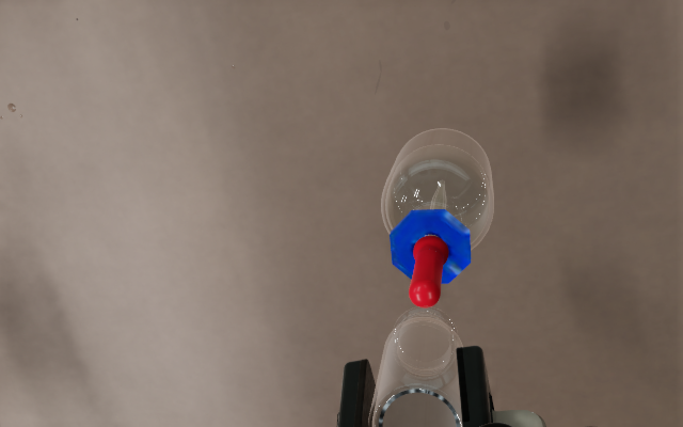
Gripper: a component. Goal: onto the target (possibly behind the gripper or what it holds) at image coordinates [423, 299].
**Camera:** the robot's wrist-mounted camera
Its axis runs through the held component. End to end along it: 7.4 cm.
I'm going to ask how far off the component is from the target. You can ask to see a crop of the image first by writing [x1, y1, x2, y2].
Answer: [350, 267, 510, 427]
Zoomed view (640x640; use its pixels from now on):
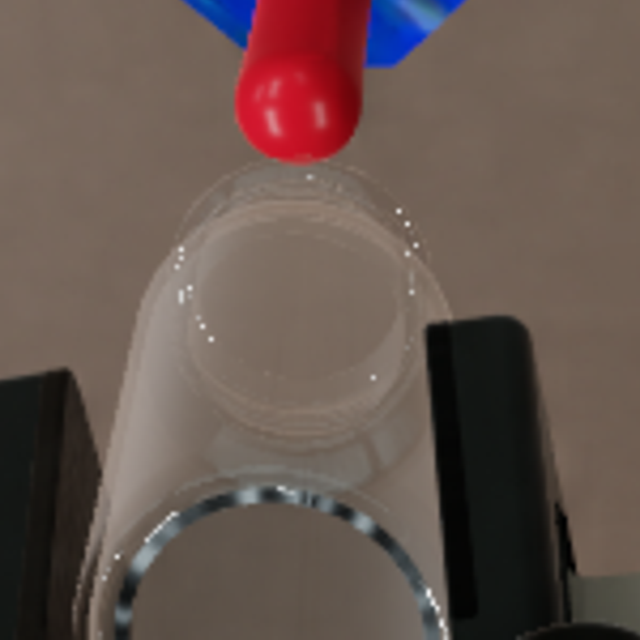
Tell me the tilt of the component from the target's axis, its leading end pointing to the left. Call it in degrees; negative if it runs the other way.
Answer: 1
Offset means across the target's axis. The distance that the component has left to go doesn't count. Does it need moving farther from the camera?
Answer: Yes.
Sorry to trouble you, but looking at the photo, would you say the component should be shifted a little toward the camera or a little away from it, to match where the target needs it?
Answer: away
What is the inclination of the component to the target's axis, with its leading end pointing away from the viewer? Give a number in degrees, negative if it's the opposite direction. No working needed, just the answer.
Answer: 13
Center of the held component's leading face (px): (299, 279)
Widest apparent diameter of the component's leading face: 264 px
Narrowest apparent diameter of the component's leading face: 247 px
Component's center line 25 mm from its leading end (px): (292, 383)
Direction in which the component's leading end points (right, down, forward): [0.13, -0.17, 0.98]
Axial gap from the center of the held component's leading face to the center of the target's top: 30.0 mm
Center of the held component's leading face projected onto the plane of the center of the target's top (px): (323, 113)
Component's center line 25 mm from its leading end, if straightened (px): (275, 445)
